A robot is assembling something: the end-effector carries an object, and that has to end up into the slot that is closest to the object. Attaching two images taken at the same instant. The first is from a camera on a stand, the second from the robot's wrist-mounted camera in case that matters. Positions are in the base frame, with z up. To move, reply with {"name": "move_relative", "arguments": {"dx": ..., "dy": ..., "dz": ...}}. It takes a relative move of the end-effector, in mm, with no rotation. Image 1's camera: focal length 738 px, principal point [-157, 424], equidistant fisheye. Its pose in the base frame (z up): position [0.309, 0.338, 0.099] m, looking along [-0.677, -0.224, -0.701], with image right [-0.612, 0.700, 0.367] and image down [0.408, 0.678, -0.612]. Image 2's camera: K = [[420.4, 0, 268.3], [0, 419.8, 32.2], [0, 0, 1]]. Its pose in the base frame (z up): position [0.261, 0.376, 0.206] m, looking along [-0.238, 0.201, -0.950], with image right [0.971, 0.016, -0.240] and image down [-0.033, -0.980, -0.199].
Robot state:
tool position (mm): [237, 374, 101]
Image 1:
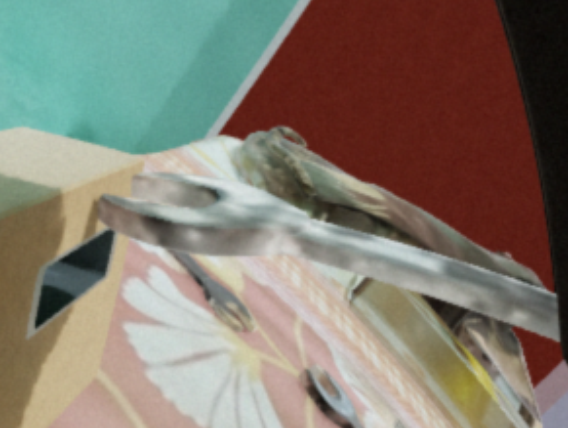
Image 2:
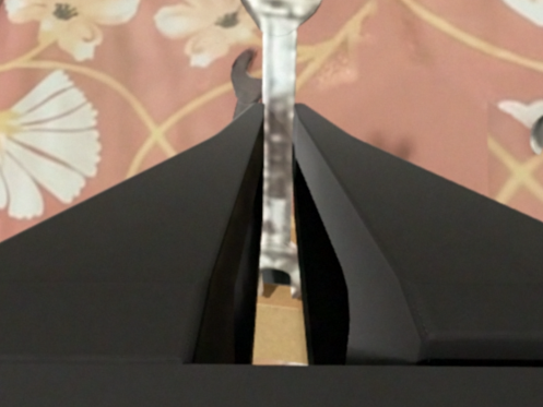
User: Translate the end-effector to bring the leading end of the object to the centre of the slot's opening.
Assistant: {"name": "move_relative", "arguments": {"dx": -3, "dy": 1, "dz": -12}}
